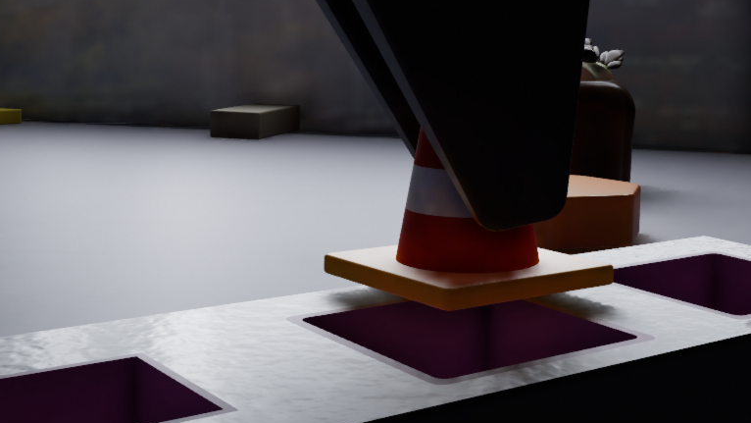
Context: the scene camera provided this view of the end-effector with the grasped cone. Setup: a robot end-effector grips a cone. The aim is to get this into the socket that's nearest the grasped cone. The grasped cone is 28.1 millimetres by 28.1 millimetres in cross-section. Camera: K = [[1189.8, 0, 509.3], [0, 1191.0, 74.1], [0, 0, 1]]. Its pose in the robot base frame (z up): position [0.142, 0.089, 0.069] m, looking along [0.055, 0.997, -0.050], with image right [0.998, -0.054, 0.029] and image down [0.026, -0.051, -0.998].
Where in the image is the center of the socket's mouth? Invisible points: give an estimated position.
(467, 327)

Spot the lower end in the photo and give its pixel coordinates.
(467, 278)

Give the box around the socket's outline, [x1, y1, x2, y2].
[298, 288, 642, 380]

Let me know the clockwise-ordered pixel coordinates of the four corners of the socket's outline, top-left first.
(298, 318), (487, 288), (642, 337), (441, 380)

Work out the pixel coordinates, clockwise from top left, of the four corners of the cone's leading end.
(320, 272), (482, 251), (617, 284), (447, 312)

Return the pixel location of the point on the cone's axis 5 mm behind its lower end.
(468, 240)

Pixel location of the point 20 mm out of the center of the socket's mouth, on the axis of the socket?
(472, 161)

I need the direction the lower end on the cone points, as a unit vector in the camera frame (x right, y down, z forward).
[-0.02, 1.00, 0.03]

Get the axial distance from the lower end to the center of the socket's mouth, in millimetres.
2.3 mm

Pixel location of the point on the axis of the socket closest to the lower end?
(468, 308)

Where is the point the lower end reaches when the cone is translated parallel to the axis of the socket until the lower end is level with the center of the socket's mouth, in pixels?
(466, 295)

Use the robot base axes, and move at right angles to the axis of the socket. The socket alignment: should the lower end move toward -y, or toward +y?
-y

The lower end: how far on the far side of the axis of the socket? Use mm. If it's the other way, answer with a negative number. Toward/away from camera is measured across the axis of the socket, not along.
16.4

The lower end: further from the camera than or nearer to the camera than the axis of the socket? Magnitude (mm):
further, 16.4 mm

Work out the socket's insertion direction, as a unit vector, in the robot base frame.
[0.00, 0.00, -1.00]

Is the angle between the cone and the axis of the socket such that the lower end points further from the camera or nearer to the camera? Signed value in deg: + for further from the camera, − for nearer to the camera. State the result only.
-1

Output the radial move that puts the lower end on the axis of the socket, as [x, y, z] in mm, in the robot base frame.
[-0.2, -16.4, 0.0]
